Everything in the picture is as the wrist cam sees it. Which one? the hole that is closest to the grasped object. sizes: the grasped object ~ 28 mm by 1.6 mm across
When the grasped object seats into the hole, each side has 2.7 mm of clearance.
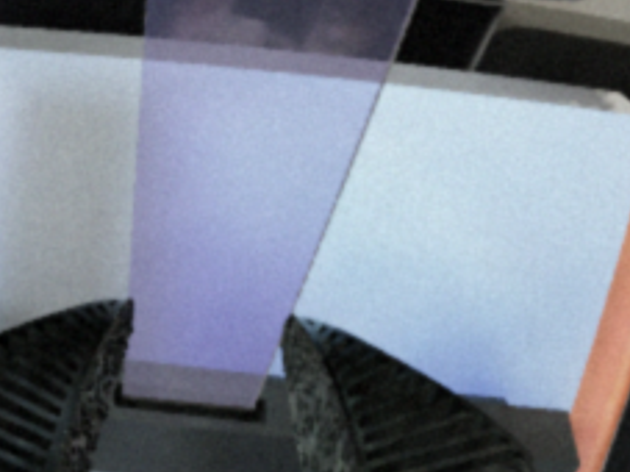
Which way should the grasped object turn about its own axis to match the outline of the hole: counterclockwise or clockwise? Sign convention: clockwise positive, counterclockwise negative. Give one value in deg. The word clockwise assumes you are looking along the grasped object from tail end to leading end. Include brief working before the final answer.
Across its leading end, its midline runs from (122, 394) to (252, 407)
Matched to the hole, that would run from (122, 394) to (252, 408)
So it's rolled about 0°
Answer: 0
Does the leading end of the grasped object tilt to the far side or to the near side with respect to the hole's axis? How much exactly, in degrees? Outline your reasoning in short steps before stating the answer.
Leading end at (187, 401)
50 mm back along its center line: (209, 305)
If it were straight, that would be at (222, 230)
The difference has a component of 64.7 px to the near side
At about 3.95 px/mm, that's 64.7 / 3.95 = 16.4 mm
Its tail end leans asin(16.4 / 50) = 19° that way, so its leading end points to the far side
Answer: far side, 19°
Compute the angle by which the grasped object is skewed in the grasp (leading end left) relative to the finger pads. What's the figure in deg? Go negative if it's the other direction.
1
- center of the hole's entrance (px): (190, 402)
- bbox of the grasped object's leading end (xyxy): [122, 391, 252, 411]
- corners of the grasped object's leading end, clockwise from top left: (123, 391), (252, 404), (252, 411), (122, 398)
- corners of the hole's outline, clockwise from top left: (115, 381), (265, 399), (265, 423), (112, 406)
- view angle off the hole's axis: 39°
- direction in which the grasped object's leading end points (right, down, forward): [-0.10, 0.47, 0.88]
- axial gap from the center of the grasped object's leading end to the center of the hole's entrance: 2.4 mm
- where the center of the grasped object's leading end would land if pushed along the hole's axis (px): (186, 408)
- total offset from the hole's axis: 1.7 mm
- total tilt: 19°
